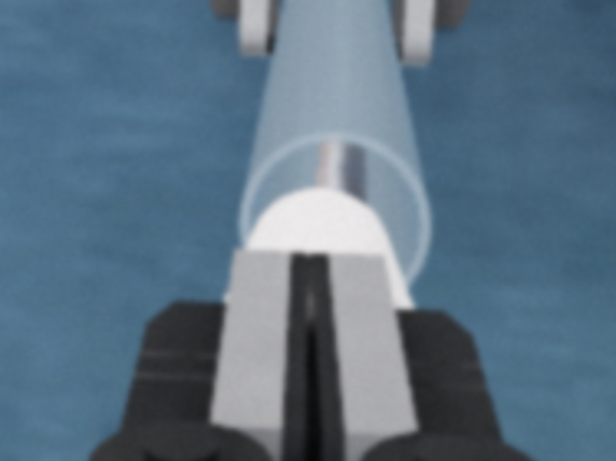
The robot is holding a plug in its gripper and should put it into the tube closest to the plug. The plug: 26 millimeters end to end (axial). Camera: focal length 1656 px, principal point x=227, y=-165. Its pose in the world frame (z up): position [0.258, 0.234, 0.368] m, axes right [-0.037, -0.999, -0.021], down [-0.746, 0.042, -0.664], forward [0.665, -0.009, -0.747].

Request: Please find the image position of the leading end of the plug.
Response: x=319, y=252
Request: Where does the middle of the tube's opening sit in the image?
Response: x=334, y=227
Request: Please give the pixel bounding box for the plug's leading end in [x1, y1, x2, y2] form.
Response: [248, 185, 391, 319]
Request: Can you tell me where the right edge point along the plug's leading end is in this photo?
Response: x=391, y=253
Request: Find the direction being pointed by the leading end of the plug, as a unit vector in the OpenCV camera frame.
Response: [0.06, -0.18, 0.98]
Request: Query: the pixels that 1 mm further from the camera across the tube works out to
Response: 9.0
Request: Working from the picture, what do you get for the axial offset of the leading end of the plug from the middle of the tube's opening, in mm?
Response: 4.1 mm
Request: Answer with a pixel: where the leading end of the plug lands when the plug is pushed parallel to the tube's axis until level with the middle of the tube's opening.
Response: x=319, y=241
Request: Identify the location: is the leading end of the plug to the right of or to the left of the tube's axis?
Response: left
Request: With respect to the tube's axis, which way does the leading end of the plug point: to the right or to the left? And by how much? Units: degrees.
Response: 0°
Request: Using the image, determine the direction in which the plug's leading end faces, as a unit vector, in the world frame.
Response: [0.79, -0.08, -0.61]
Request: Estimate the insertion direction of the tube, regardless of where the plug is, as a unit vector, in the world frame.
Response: [0.69, -0.07, -0.72]
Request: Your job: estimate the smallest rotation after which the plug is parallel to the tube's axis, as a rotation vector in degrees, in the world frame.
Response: [1, 8, 0]
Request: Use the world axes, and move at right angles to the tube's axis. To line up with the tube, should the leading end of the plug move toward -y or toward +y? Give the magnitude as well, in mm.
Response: -y, 1.7 mm
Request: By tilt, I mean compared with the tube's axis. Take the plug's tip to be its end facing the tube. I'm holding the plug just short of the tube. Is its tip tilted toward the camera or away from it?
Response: Toward the camera.
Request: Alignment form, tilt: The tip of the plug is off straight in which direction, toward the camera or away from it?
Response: The tip is off straight by 8° toward the camera.
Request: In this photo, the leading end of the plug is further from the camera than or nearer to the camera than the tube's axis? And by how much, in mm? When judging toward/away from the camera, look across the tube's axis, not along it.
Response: further, 1.6 mm
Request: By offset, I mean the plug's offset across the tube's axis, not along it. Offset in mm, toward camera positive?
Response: -1.6 mm
